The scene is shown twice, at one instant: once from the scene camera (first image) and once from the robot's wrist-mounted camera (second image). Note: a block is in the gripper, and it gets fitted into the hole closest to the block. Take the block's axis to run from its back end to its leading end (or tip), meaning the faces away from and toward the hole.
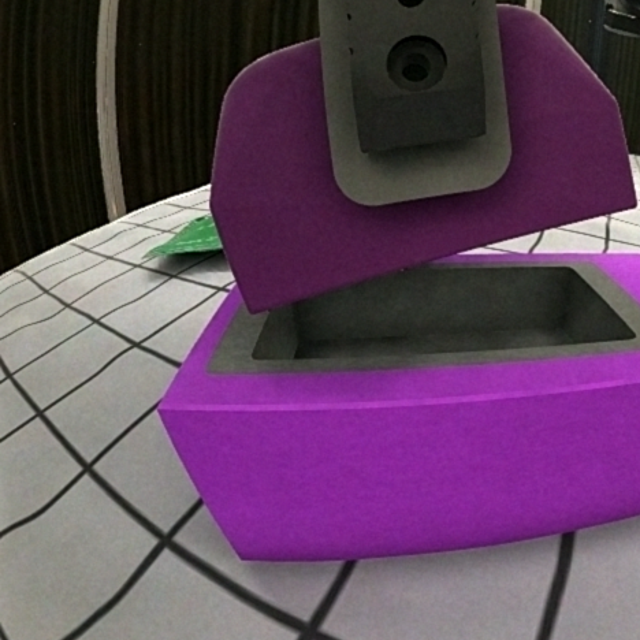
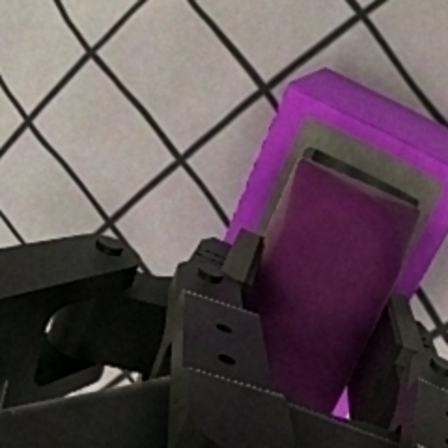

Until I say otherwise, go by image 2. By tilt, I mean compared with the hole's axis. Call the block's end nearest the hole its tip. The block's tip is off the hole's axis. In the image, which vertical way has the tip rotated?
Down

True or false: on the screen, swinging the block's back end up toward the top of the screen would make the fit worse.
True

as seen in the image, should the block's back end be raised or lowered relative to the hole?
it should be lowered.

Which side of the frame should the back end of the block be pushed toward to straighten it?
Left

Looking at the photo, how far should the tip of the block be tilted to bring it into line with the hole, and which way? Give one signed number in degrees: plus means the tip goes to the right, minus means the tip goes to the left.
16.2°

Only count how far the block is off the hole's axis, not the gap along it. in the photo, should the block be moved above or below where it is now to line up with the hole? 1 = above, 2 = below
2
